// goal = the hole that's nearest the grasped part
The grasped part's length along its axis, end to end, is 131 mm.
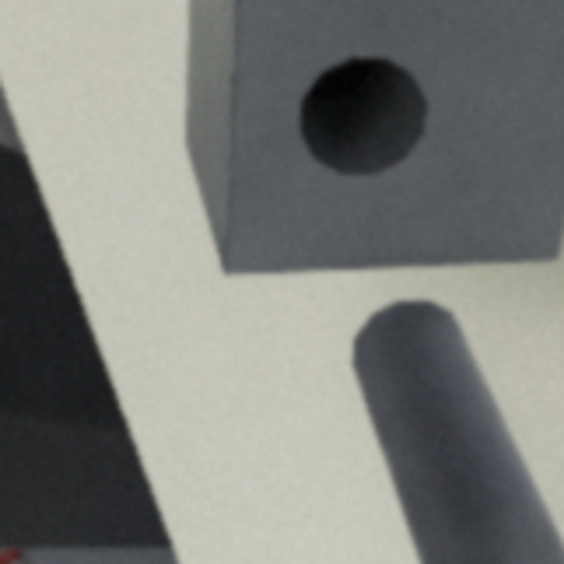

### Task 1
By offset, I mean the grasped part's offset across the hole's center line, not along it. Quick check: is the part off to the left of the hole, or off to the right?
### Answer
It's off to the left.
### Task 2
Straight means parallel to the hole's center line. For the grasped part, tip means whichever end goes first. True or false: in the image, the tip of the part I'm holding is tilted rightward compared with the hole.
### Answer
True
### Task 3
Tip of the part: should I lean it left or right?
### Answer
Left.
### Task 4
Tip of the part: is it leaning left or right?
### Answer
Right.
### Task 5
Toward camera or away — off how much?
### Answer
14.2 mm away from the camera.
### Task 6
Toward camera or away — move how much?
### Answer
14.2 mm toward the camera.
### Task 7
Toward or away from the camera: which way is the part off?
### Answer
Away from the camera
